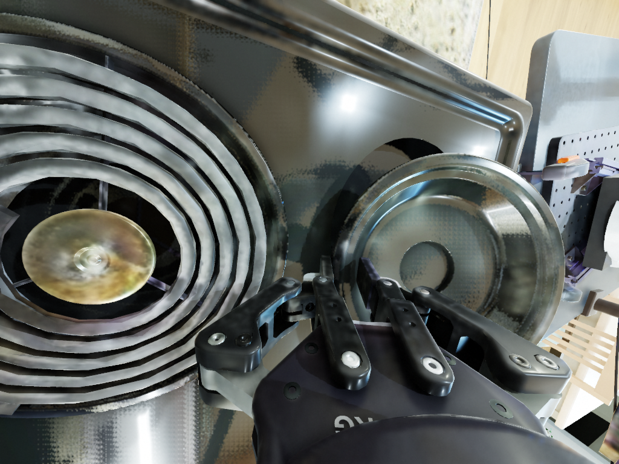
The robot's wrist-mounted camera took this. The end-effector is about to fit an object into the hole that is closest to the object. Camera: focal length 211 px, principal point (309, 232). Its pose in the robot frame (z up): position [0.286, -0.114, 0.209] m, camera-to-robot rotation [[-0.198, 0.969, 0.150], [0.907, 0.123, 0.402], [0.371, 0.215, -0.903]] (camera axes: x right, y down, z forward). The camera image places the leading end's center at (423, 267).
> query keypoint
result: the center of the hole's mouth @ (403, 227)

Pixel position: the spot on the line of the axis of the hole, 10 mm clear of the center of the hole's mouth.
(411, 229)
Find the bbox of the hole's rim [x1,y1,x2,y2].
[330, 138, 461, 302]
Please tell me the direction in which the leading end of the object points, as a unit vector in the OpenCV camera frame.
[-0.03, -0.10, 0.99]
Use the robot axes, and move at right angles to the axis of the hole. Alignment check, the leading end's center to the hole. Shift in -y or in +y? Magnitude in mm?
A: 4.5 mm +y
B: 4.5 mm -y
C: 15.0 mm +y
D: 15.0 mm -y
B
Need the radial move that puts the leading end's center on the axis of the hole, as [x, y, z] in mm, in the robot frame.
[-31.9, -4.5, 0.0]
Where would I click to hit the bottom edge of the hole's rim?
(374, 303)
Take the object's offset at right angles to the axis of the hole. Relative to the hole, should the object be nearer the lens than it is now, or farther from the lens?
Nearer
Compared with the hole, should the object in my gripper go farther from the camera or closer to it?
It should go closer to the camera.
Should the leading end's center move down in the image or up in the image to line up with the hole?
up
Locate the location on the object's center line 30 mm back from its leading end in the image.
(445, 278)
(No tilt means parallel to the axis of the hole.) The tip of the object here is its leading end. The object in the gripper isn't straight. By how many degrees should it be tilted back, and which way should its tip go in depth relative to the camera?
22°, tip toward the camera
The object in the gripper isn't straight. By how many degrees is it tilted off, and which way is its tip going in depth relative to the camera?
22°, tip away from the camera
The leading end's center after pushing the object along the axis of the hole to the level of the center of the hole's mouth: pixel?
(399, 257)
